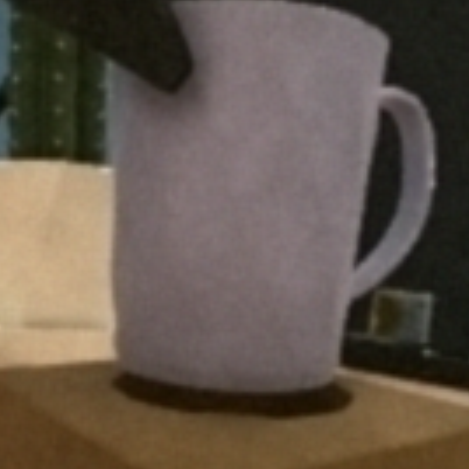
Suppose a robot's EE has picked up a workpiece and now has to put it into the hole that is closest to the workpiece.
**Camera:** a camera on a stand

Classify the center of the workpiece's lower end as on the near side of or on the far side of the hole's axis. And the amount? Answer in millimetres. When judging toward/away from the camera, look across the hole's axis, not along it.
Unclear from this view: somewhere between 1 mm to the near side and 20 mm to the far side. I'd look again from closer, or from another side.
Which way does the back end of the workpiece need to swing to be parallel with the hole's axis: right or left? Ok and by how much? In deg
1 deg left
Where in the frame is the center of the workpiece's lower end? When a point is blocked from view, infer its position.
[223, 364]
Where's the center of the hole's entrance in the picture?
[231, 386]
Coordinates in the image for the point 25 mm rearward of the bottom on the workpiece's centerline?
[228, 286]
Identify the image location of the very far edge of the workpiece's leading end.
[224, 346]
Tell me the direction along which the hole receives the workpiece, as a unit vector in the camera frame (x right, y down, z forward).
[-0.05, 1.00, 0.02]
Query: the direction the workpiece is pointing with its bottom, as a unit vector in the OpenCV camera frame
[-0.07, 1.00, 0.03]
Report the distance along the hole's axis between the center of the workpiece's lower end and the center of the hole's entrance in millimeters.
5 mm
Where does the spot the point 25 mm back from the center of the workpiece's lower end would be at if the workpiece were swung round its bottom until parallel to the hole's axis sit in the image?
[227, 286]
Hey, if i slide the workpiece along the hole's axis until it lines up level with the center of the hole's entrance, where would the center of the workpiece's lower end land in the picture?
[222, 380]
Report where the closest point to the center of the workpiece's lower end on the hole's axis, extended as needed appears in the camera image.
[232, 369]
